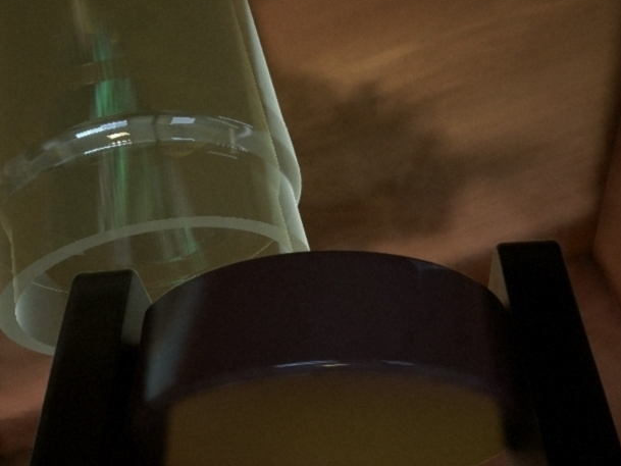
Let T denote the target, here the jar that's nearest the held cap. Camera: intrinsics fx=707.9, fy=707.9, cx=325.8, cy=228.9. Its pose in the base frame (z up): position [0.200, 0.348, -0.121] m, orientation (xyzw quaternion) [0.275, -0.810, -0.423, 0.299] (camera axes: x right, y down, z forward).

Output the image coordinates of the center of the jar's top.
(164, 300)
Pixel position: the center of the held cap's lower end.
(323, 345)
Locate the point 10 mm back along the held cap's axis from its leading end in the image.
(326, 427)
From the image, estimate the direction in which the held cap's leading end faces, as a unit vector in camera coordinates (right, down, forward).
[-0.04, -0.83, 0.56]
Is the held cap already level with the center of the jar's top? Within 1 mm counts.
no
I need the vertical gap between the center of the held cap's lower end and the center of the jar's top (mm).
11
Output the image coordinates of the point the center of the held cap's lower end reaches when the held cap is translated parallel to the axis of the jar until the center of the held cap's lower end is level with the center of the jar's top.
(302, 266)
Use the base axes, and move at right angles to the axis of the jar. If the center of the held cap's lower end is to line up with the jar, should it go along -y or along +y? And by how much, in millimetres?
13 mm +y
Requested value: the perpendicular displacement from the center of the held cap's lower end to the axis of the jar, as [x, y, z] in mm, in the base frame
[12.1, 13.1, 0.0]
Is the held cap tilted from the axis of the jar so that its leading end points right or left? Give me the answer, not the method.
right
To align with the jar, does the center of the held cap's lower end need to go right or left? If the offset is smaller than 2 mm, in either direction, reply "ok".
left
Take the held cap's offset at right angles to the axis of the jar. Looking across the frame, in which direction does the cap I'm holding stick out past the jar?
To the right.
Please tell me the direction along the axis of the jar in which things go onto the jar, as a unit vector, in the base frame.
[0.00, 0.00, -1.00]
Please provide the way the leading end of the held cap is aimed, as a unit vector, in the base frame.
[-0.21, -0.09, -0.97]
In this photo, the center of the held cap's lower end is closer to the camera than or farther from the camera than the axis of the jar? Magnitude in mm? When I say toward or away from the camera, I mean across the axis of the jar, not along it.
1 mm closer
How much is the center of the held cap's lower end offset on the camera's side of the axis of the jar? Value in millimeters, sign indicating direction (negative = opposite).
1
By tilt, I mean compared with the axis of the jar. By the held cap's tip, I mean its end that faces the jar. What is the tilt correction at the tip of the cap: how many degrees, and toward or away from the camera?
5° toward the camera
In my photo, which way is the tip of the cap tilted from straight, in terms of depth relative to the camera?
Away from the camera
